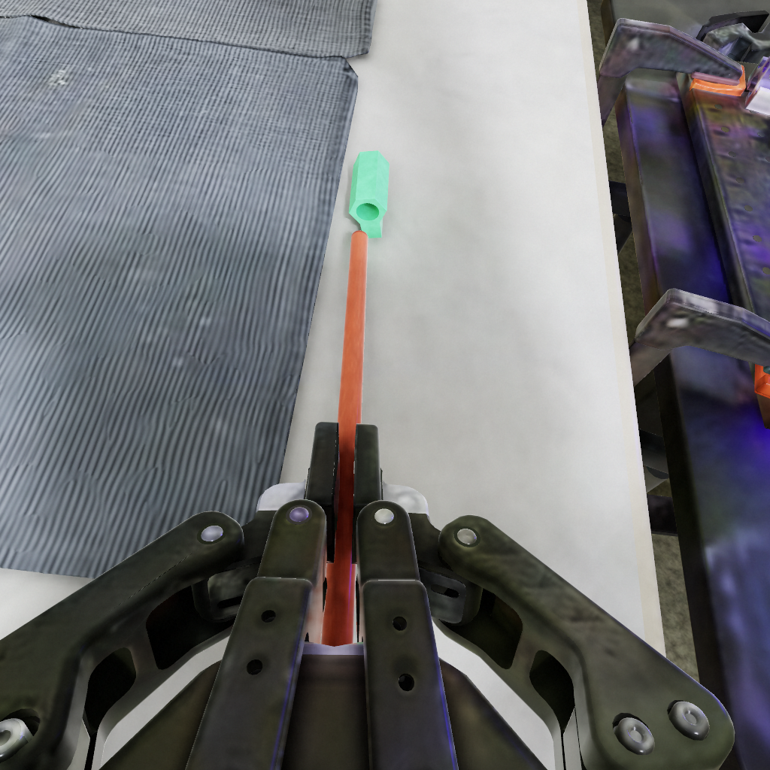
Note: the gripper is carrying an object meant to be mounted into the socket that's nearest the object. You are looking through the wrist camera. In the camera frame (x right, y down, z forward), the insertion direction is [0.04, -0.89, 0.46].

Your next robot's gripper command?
Swing the object's back end 14° to the far side, pivoting on its leading end. Move the object 3 mm right and 5 mm to the far side. Then slide it straight in.

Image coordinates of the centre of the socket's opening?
(367, 212)

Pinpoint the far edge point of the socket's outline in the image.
(366, 220)

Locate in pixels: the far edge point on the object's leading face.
(359, 244)

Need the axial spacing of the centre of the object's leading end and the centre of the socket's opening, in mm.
22 mm

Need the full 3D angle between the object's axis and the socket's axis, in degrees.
14°
